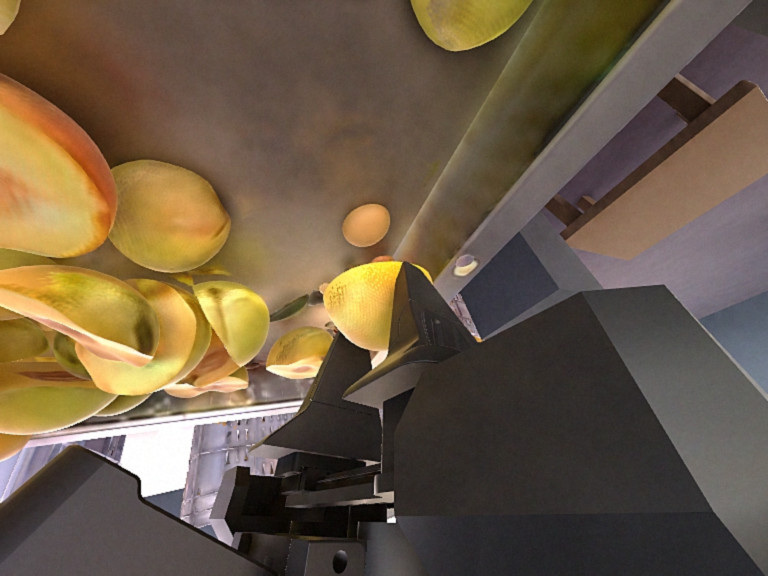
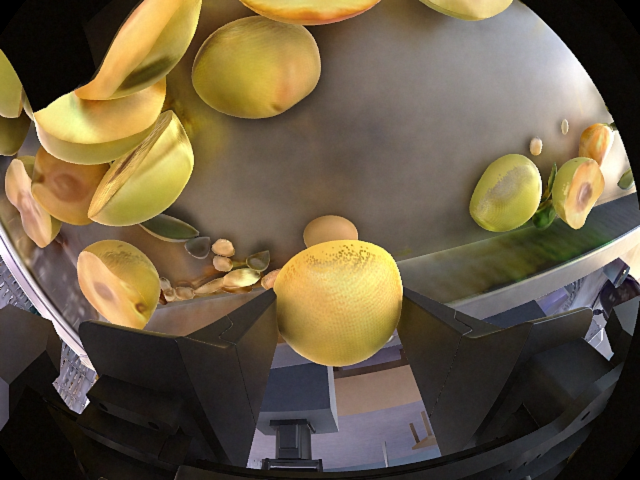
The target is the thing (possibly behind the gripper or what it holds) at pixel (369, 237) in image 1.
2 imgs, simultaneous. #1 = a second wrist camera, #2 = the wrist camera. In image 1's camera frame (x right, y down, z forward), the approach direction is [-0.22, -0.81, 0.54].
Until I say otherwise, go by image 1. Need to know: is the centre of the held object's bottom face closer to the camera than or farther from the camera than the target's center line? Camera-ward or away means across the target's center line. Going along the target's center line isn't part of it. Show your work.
Image 1: leading end at [380, 292], target at [369, 237]
Image 2: leading end at [340, 296], target at [332, 247]
Let g be the gap along the axis, d the offset away from image 1's camera, and s the offset to the right in image 1
s ≈ -2.1 mm
In image 1 it looks 29.2 mm out along the axis: 0.72 g + 0.69 d + 0.01 s = 29.2
In image 2 it looks -0.1 mm across the axis (right is positive): -0.83 d + 0.56 s = -0.1
Solving: g = 41.8 mm, d = -1.3 mm
Final answer: closer
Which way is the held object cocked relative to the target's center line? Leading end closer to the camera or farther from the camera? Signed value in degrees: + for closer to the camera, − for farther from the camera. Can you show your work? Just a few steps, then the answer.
Leading end at [380, 292]
20 mm back along its center line: [389, 326]
If it were straight, that would be at [389, 325]
The difference has a component of 1.1 px farther from the camera
At about 0.86 px/mm, that's 1.1 / 0.86 = 1.3 mm
Its tail end leans asin(1.3 / 20) = 4° that way, so its leading end points closer to the camera
Final answer: 4
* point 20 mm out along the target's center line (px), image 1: [376, 262]
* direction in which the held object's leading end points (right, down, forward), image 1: [-0.24, -0.84, 0.49]
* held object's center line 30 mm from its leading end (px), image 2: [344, 356]
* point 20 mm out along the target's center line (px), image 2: [336, 269]
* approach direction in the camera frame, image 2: [-0.05, -0.54, 0.84]
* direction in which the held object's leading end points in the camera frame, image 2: [-0.01, -0.58, 0.81]
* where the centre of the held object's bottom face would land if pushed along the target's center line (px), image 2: [332, 244]
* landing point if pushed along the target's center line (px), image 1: [365, 237]
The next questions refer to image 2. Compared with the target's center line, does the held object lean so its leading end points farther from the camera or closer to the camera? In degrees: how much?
closer, 3°
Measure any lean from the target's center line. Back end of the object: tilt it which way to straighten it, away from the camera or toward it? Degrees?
Toward the camera, 3°
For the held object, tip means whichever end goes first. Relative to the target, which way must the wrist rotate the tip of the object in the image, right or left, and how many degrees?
Left, 3 degrees
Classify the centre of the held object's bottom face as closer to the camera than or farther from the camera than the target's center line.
closer
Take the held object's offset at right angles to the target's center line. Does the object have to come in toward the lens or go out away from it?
out
